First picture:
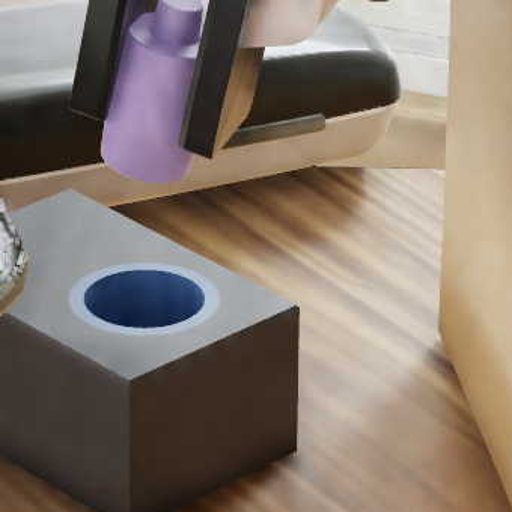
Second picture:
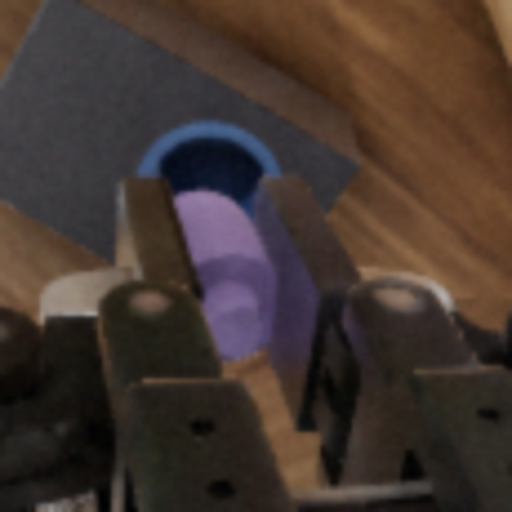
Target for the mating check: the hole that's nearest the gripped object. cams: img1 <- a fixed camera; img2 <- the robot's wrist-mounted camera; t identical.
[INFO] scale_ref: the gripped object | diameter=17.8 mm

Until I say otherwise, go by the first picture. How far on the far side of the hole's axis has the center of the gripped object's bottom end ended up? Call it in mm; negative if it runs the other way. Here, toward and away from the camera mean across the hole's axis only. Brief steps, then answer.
The first picture: leading end at (145, 160), hole at (144, 298)
The second picture: leading end at (198, 237), hole at (209, 193)
Let g be the gap along the axis, d the offset away from the first picture's camera, and s the offset to the right in the first picture
s ≈ 0.3 mm
In the first picture it looks 25.0 mm out along the axis: 0.88 g + 0.48 d = 25.0
In the second picture it looks 7.1 mm out along the axis: 0.38 g - 0.86 d - 0.36 s = 7.1
Solving: g = 26.6 mm, d = 3.4 mm
Answer: 3.4
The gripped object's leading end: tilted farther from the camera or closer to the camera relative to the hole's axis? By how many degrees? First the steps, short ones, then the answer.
If it were straight, the gripped object would be seen about 63° from end-on
It's seen about 61° from end-on
Its rear end leans 63 - 61 = 2° closer to the camera, so its leading end points farther from the camera
Answer: 2° farther
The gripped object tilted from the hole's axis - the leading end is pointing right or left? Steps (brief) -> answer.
Leading end at (145, 160)
30 mm back along its center line: (178, 16)
If it were straight, that would be at (144, 9)
The difference has a component of 33.4 px right
At about 5.66 px/mm, that's 33.4 / 5.66 = 5.9 mm
Its rear end leans asin(5.9 / 30) = 11° that way, so its leading end points left
Answer: Left
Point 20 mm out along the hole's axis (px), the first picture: (143, 201)
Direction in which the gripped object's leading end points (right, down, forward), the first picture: [-0.24, 0.84, 0.49]
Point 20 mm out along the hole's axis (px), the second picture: (204, 238)
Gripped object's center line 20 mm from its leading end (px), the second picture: (219, 291)
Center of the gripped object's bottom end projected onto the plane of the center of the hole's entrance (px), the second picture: (205, 177)
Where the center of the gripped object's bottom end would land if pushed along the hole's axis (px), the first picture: (145, 290)
